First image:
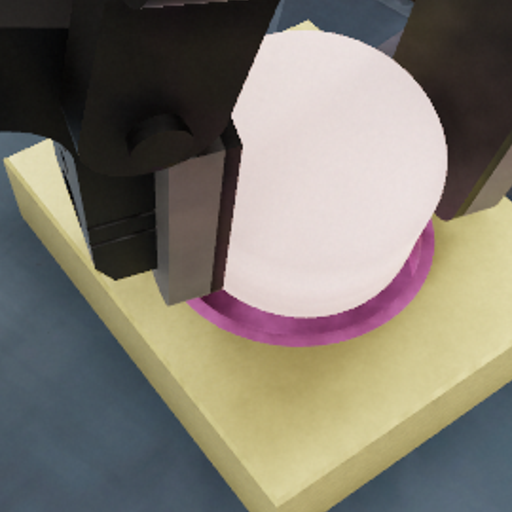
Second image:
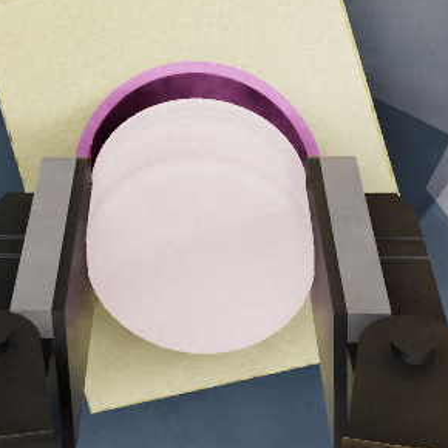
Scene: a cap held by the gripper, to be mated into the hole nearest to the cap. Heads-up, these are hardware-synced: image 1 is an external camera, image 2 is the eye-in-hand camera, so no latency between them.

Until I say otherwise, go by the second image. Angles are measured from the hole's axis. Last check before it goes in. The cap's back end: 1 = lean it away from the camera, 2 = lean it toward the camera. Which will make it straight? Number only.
2
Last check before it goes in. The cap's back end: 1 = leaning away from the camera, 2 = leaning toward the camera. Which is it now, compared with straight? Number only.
1
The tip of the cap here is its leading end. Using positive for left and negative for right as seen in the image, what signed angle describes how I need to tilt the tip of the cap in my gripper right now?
-2°
